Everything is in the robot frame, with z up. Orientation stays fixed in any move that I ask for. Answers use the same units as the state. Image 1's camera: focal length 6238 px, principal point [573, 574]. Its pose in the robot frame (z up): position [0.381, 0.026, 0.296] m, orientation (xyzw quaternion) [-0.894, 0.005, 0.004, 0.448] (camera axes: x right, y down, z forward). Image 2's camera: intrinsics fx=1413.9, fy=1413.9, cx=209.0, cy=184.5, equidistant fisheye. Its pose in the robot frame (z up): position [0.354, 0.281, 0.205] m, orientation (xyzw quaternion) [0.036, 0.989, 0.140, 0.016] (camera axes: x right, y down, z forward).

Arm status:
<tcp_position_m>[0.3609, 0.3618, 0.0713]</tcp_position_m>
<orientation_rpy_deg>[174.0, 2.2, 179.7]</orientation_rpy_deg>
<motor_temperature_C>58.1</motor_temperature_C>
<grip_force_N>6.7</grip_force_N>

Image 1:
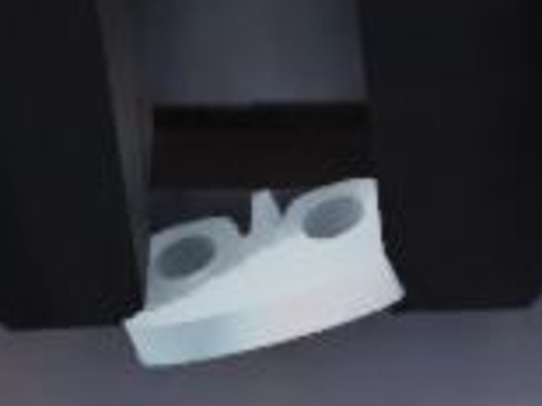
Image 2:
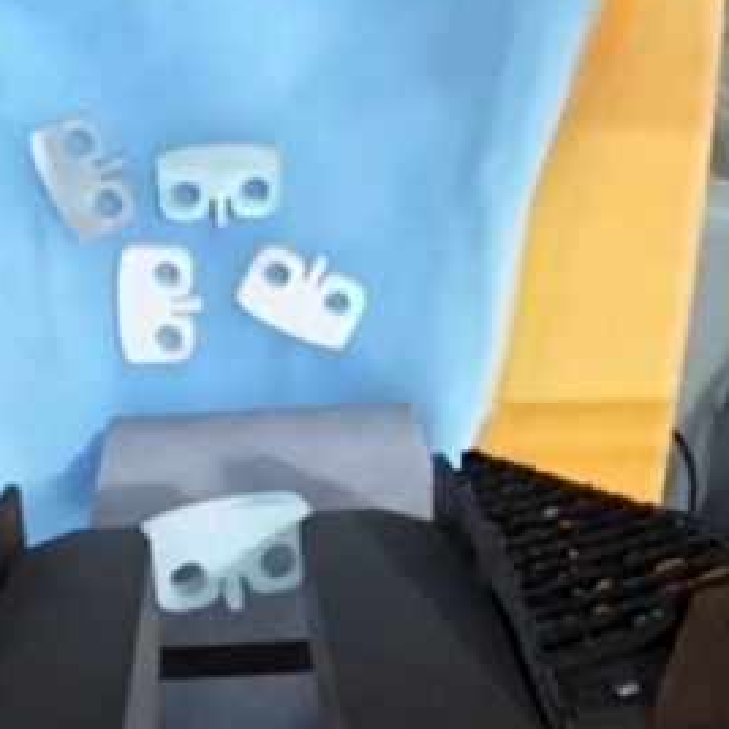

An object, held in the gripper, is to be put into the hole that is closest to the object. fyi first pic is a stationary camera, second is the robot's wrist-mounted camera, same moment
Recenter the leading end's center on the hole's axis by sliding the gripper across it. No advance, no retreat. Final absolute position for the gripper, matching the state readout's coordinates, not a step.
[0.3630, 0.3618, 0.0711]
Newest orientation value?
[174.0, 2.2, 179.7]
